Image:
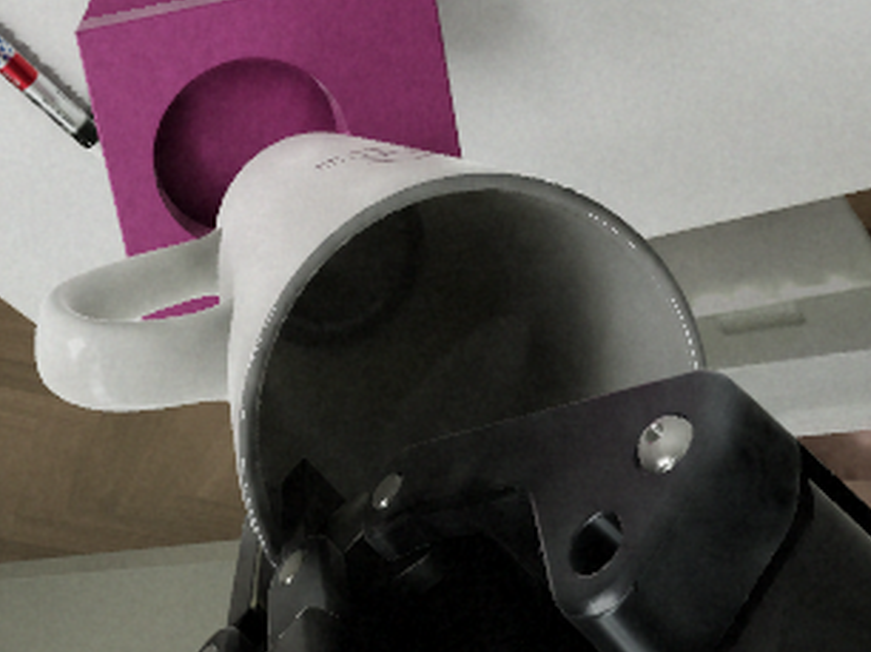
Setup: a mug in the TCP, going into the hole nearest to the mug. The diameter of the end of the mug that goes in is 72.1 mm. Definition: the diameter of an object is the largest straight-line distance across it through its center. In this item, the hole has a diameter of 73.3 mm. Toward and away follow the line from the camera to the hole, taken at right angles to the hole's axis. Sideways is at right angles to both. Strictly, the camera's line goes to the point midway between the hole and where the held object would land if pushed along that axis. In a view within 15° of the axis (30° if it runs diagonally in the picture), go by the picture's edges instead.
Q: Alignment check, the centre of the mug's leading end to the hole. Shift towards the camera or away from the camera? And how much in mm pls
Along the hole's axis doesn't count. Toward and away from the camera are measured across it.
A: 25 mm towards
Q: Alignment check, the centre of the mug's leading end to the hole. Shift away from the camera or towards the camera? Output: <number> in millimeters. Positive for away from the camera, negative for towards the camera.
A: -25
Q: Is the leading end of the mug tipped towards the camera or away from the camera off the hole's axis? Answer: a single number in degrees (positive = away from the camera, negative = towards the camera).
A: 7
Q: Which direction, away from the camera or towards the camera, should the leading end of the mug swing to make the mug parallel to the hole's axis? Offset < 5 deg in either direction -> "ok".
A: Towards
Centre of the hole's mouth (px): (253, 156)
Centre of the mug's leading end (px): (319, 237)
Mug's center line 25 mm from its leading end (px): (338, 257)
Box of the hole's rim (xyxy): [152, 57, 349, 252]
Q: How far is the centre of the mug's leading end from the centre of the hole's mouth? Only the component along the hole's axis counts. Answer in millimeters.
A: Can't tell exactly at this size: roughly 23 to 52 mm. A closer look would settle it.
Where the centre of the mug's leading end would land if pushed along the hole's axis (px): (299, 204)
